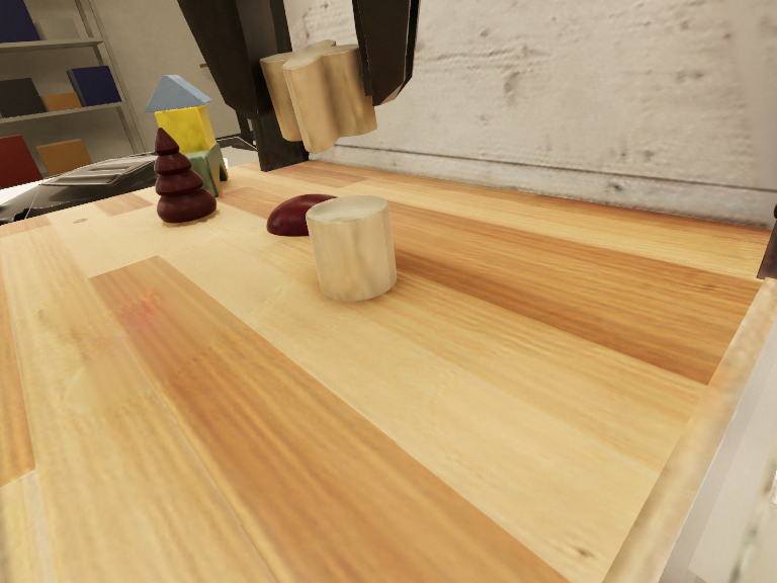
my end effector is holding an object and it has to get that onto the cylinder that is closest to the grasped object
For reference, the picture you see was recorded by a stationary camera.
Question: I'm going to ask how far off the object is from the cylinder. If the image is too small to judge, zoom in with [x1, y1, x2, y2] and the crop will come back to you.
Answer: [210, 0, 520, 310]
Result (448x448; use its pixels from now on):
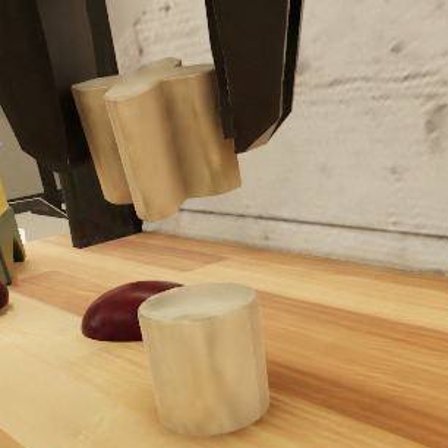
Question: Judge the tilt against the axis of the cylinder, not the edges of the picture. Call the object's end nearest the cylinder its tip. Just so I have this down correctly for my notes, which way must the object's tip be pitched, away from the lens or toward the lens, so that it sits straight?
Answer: Toward
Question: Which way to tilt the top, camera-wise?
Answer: Away from the camera.
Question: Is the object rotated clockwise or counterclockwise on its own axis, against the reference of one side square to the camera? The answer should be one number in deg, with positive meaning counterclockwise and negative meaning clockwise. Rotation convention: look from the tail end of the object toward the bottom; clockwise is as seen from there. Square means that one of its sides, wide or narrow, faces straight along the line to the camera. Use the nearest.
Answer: 24.8
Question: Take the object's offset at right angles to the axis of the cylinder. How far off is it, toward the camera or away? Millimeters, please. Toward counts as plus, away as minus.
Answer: -10 mm
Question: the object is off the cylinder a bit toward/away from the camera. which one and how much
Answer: away, 10 mm
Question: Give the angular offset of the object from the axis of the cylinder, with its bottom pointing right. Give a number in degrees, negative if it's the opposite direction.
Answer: 3.7
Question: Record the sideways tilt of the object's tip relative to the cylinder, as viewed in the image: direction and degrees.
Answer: Right, 3.7°
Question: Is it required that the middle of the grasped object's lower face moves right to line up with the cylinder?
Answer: yes
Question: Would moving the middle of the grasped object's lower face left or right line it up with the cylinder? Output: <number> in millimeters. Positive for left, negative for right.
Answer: -2
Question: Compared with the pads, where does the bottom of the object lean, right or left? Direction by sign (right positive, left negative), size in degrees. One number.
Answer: 0.1
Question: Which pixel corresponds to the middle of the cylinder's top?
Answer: x=197, y=299
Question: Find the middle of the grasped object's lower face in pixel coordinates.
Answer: x=172, y=192
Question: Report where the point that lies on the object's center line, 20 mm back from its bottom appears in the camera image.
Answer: x=150, y=99
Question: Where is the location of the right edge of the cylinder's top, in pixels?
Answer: x=257, y=290
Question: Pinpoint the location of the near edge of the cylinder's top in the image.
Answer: x=200, y=319
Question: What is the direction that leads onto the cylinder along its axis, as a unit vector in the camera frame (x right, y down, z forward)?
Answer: [0.11, 0.87, 0.48]
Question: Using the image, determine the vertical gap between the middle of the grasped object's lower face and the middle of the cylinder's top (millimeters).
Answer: 23 mm
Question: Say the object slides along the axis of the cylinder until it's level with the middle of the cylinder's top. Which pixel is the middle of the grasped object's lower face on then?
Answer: x=188, y=288
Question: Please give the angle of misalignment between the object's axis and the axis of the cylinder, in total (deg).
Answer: 12.0°
